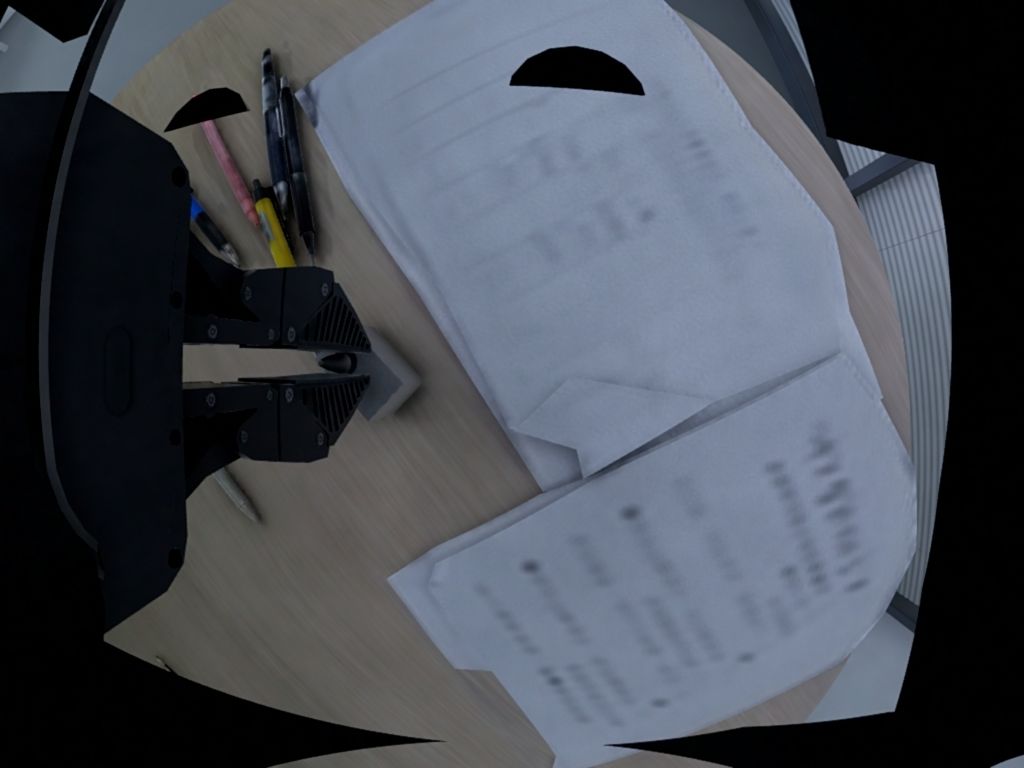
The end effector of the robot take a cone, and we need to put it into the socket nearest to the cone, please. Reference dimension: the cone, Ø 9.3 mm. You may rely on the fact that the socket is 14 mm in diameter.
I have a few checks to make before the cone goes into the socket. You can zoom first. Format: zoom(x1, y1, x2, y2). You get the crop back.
zoom(310, 300, 420, 410)
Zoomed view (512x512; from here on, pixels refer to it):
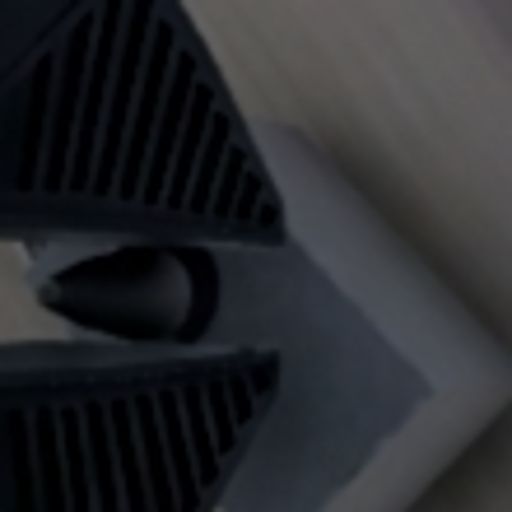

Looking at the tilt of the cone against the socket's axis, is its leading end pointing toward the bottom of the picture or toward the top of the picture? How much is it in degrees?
0°

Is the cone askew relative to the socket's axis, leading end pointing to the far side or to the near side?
Near side

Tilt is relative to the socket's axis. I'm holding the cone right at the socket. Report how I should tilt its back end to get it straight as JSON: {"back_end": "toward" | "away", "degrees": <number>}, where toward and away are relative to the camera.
{"back_end": "toward", "degrees": 3}

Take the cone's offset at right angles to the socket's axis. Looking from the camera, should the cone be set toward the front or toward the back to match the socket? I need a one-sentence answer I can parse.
It should be set toward the back.

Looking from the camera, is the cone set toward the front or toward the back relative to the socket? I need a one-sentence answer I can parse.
It is set toward the front.
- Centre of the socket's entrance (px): [161, 288]
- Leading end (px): [149, 294]
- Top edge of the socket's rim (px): [162, 223]
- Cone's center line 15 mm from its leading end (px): [73, 293]
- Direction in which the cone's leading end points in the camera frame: [0.14, -0.03, 0.99]
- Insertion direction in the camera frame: [0.09, -0.04, 1.00]
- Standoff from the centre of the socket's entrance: 16 mm
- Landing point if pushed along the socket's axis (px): [214, 295]
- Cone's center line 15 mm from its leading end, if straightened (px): [80, 293]
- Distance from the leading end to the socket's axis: 6 mm
